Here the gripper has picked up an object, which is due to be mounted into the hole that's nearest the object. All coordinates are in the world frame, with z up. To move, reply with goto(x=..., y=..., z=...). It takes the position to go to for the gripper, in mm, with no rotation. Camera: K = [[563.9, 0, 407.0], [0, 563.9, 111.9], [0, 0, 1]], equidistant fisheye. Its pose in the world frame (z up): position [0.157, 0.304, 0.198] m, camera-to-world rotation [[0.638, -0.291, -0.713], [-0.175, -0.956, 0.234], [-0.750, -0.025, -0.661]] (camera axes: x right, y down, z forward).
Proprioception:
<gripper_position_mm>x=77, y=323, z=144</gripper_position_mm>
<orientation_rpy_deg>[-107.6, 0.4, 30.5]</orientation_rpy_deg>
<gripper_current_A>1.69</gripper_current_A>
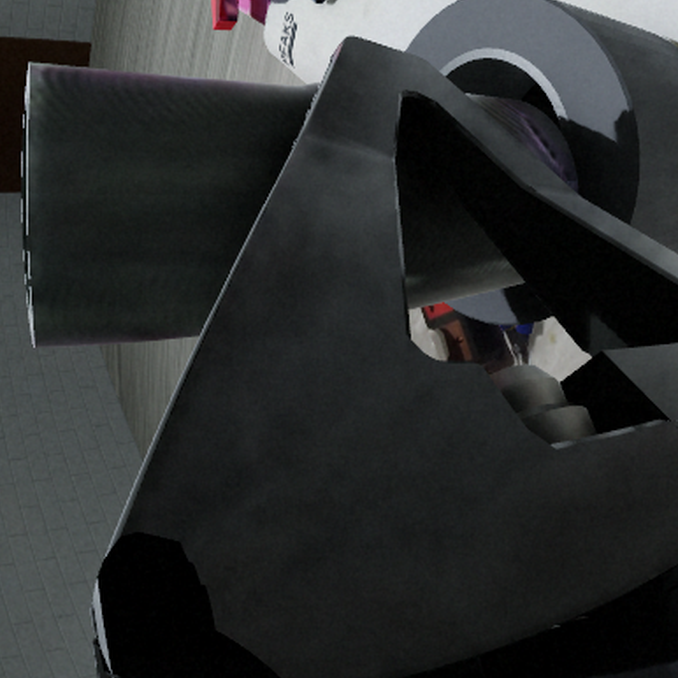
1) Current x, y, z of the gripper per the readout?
x=77, y=323, z=144

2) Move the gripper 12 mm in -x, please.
goto(x=65, y=323, z=144)

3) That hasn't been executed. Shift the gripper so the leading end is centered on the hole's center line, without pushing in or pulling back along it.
goto(x=71, y=332, z=144)
